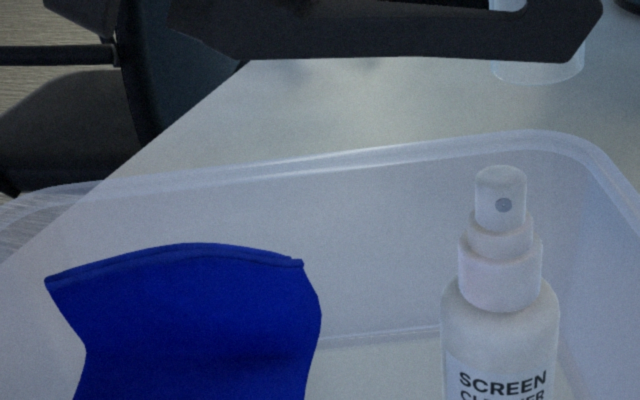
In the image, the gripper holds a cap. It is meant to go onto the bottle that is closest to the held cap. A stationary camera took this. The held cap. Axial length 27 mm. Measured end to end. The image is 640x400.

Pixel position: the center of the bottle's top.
x=501, y=175

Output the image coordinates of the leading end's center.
x=536, y=67

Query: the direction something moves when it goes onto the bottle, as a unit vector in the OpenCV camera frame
[0.12, 0.84, 0.53]

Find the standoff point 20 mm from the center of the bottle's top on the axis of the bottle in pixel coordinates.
x=502, y=108

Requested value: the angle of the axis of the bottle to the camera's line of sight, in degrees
59 degrees

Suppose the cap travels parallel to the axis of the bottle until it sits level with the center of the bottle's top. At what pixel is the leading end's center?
x=531, y=175

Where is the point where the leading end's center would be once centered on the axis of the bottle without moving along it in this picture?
x=503, y=69

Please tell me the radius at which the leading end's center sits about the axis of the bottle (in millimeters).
7.9 mm
